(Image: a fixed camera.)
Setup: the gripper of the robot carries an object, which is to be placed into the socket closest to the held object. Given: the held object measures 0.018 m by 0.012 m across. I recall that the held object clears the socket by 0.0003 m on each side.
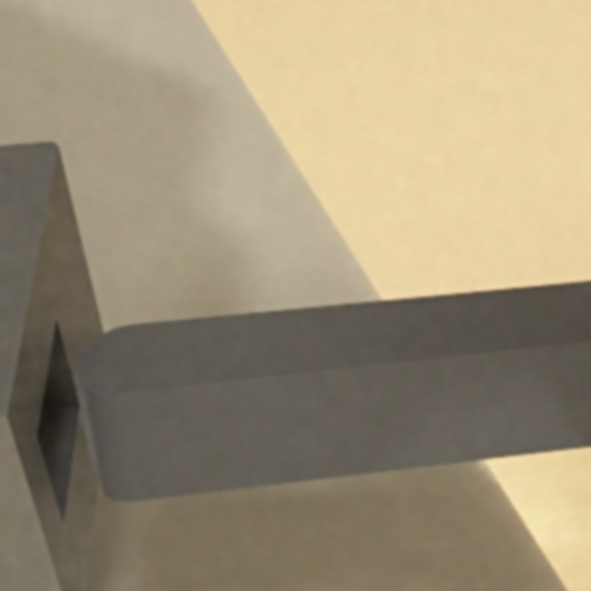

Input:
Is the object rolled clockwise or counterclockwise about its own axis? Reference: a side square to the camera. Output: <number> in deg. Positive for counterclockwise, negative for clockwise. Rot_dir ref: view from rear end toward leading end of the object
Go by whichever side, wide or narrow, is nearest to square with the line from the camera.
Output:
25

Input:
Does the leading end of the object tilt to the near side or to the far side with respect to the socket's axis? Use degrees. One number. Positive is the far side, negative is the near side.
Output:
0

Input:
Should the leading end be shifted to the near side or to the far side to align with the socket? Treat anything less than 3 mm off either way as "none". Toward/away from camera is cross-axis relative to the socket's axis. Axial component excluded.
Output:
none

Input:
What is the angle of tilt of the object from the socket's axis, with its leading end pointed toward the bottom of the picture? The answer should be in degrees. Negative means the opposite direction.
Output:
0

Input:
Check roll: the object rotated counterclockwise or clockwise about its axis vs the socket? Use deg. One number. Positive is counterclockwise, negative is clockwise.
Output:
-16

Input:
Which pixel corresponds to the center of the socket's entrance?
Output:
(59, 419)

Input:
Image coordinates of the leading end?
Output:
(82, 414)

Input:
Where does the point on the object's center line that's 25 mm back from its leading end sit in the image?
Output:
(323, 389)

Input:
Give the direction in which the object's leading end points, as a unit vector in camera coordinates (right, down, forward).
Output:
[-0.99, 0.10, -0.12]

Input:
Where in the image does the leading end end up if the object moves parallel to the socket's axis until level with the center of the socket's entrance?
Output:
(56, 417)

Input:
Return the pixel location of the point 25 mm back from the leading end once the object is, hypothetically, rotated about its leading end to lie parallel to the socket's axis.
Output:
(324, 391)
